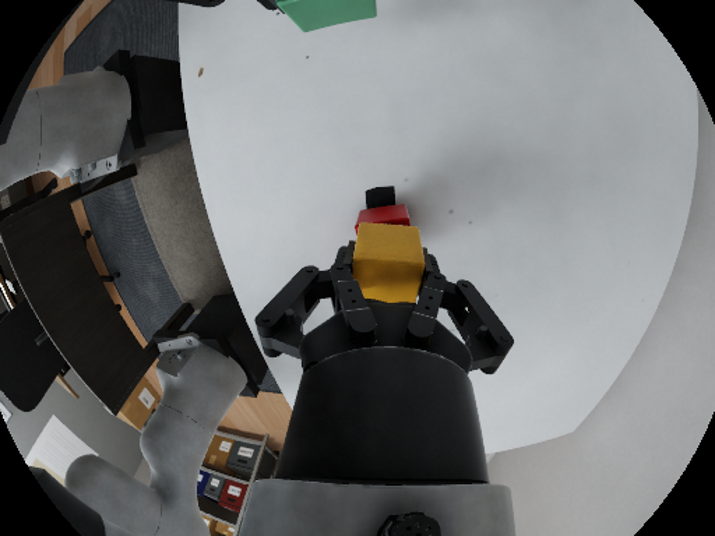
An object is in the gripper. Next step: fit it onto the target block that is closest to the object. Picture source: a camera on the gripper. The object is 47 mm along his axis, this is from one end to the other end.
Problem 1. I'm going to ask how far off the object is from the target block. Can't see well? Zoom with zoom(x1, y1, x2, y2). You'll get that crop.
zoom(330, 180, 470, 320)
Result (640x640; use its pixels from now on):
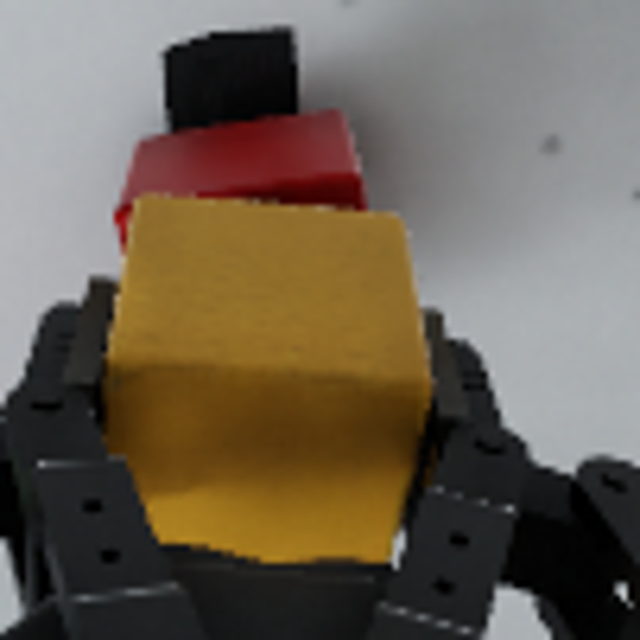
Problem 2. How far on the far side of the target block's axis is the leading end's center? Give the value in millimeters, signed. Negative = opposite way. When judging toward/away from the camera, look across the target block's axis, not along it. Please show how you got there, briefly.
Leading end at (259, 309), target block at (255, 310)
Gap along the axis ≈ 7.7 mm
Pushed straight on, it lands at (259, 292)
Its miss has a component of 17.4 px closer to the camera
Scale that way ≈ 4.86 px/mm
Offset = 17.4 / 4.86 = 3.6 mm
So: -3.6
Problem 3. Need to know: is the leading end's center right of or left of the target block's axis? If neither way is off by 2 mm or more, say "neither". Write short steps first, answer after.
Leading end at (259, 309), target block at (255, 310)
Gap along the axis ≈ 7.7 mm
Pushed straight on, it lands at (259, 292)
Its miss has a component of 4.2 px right
Scale that way ≈ 5.28 px/mm
Offset = 4.2 / 5.28 = 0.8 mm
So: neither
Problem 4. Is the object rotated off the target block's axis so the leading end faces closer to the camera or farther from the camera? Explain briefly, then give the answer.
Leading end at (259, 309)
30 mm back along its center line: (258, 418)
If it were straight, that would be at (260, 389)
The difference has a component of 31.6 px farther from the camera
At about 5.45 px/mm, that's 31.6 / 5.45 = 5.8 mm
Its rear end leans asin(5.8 / 30) = 11° that way, so its leading end points closer to the camera
So: Closer
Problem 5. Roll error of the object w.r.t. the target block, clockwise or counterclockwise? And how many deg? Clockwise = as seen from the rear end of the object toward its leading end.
14 deg clockwise
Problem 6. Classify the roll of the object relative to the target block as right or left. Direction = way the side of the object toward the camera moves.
Right
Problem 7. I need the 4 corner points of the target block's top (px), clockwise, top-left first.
(112, 212), (361, 175), (388, 402), (159, 431)
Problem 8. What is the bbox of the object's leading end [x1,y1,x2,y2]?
[130, 189, 405, 417]
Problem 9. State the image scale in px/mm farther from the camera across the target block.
4.8
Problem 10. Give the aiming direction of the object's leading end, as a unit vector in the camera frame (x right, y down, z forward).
[0.10, -0.65, 0.76]
